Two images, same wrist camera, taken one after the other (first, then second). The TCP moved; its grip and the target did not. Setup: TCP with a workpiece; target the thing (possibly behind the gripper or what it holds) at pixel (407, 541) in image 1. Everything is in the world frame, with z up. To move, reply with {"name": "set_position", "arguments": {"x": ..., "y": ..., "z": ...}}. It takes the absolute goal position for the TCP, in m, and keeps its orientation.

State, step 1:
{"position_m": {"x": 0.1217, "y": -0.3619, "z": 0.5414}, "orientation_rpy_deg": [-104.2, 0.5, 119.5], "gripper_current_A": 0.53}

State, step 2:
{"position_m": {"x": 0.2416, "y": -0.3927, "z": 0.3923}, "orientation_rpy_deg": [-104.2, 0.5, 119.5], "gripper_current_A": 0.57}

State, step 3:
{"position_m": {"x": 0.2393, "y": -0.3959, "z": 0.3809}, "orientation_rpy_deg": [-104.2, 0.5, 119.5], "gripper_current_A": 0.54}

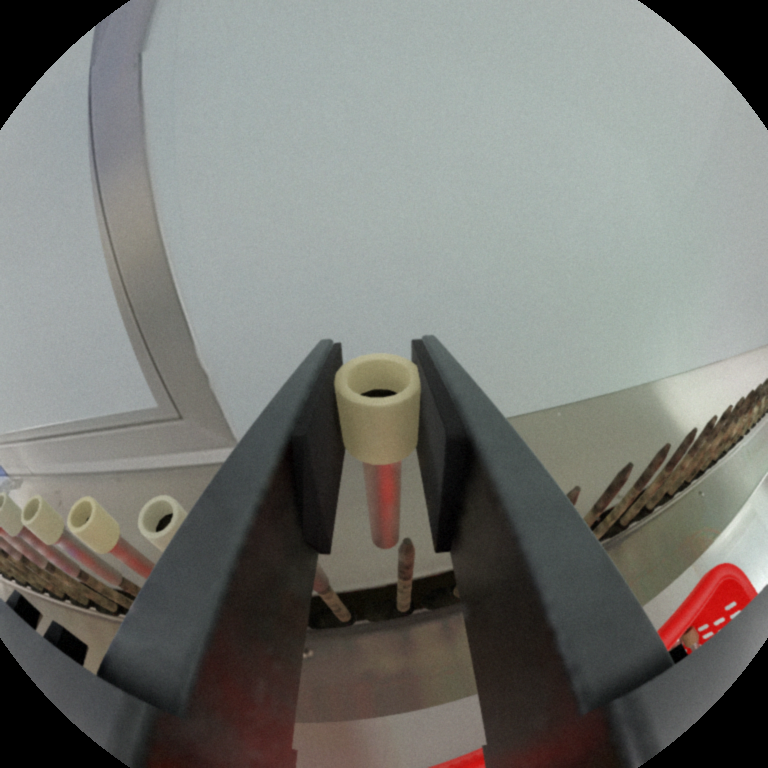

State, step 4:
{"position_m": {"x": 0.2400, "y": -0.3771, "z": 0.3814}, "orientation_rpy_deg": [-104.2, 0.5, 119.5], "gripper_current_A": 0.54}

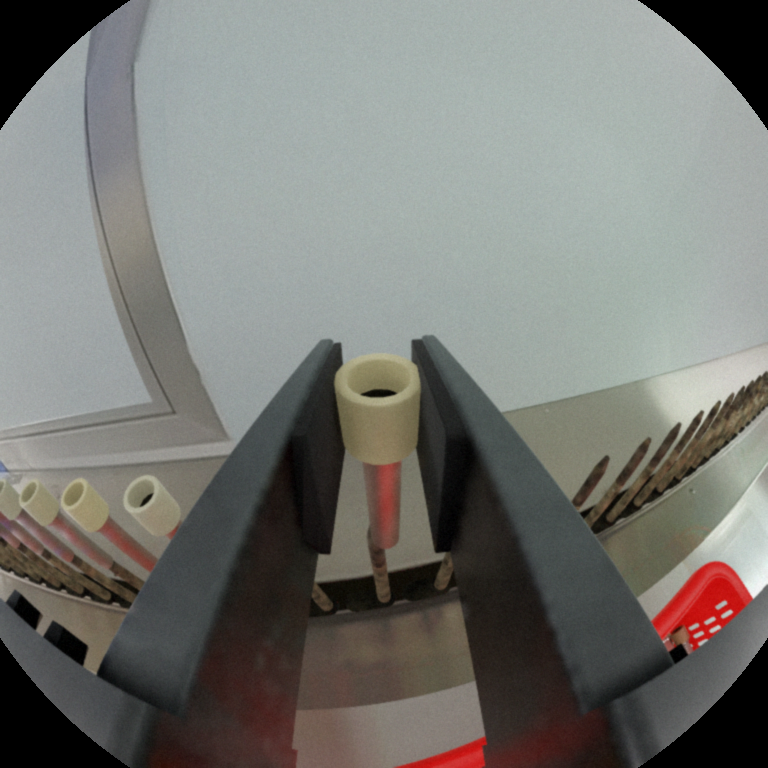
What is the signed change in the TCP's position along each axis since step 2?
{"x": -0.0016, "y": 0.0156, "z": -0.0109}
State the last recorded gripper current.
0.54 A
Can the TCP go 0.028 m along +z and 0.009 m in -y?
{"name": "set_position", "arguments": {"x": 0.2400, "y": -0.3861, "z": 0.4094}}
